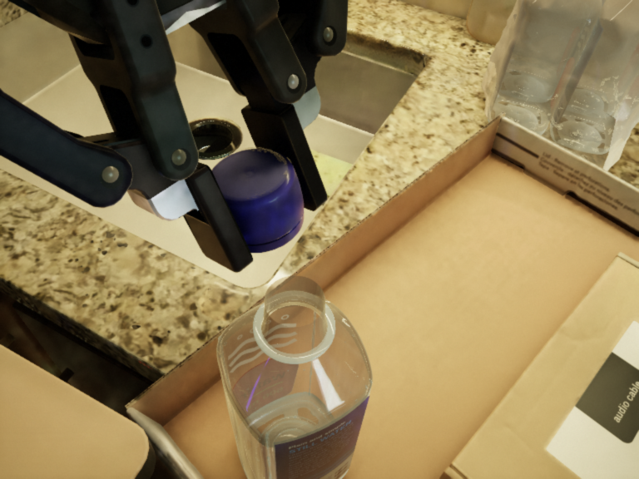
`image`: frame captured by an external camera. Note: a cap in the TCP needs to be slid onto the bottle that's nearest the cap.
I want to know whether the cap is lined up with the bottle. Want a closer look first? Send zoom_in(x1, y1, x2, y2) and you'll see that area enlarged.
zoom_in(140, 130, 360, 350)
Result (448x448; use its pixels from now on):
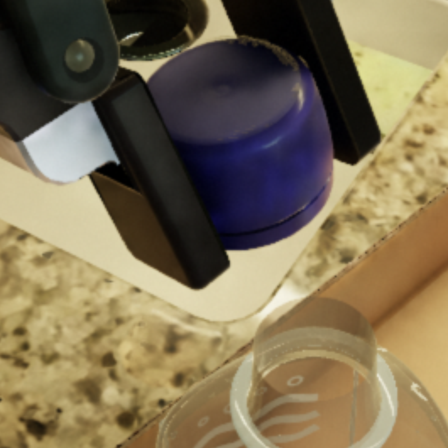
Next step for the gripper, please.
Tilt the cap's upper end 8 degrees right and 4 degrees toward the camera, pivoting on its bottom. Move the cap 11 mm right and 12 mm toward the camera. Then guide it straight on.
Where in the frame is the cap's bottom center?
[248, 187]
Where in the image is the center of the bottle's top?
[315, 346]
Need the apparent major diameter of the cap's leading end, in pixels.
176 px
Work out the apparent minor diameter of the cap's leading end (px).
122 px
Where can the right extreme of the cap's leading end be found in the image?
[335, 176]
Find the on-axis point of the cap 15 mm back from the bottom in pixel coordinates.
[230, 121]
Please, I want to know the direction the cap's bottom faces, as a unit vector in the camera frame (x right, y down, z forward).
[0.10, 0.67, 0.73]
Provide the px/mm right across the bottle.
5.4
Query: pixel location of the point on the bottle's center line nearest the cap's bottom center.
[317, 240]
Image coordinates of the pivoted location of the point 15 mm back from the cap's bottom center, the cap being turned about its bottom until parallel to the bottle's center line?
[244, 124]
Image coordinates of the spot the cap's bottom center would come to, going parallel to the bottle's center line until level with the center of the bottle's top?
[254, 297]
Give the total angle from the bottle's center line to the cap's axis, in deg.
9 degrees
